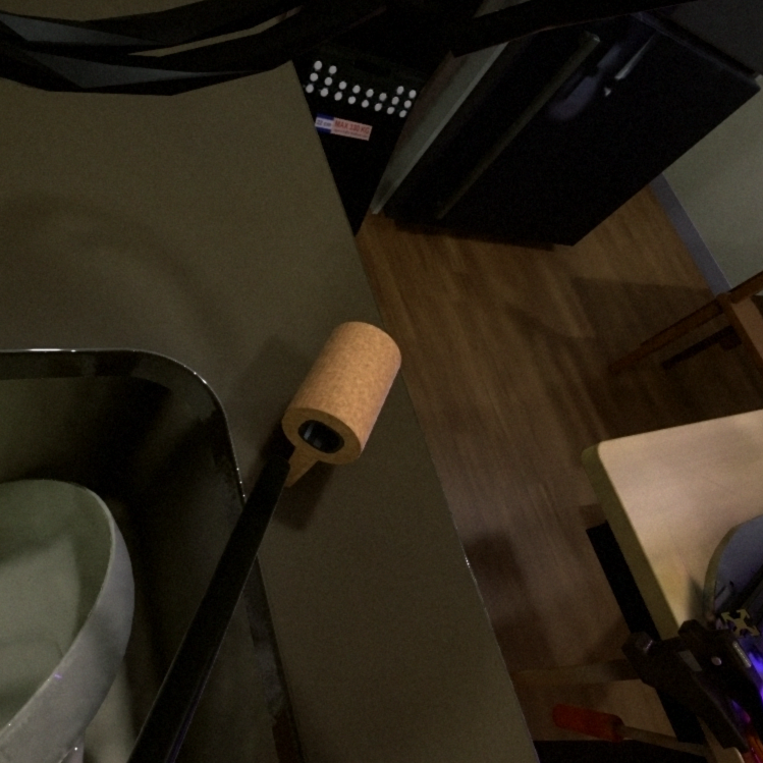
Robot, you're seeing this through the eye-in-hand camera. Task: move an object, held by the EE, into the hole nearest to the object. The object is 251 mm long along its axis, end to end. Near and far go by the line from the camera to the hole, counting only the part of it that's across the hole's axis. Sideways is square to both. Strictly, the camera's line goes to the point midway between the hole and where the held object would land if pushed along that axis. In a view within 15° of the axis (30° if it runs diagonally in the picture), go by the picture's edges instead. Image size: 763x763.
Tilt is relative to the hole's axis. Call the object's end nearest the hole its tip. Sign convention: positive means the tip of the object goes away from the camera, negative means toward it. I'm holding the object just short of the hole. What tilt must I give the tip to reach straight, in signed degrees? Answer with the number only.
-21

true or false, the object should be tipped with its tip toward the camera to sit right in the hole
true

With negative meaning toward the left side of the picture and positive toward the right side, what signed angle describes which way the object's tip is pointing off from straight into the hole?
-4°

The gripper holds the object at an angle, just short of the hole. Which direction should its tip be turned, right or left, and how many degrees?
Right, 4 degrees

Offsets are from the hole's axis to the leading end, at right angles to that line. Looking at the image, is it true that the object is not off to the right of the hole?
Yes

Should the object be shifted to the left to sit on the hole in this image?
No

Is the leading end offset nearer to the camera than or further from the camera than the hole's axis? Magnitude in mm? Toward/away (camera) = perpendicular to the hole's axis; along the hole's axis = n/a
4 mm nearer
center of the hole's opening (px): (320, 437)
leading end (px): (278, 464)
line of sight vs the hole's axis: 57 degrees
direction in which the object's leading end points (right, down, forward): [0.10, -0.48, 0.87]
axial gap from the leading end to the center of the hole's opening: 18 mm
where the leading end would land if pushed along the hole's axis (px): (302, 420)
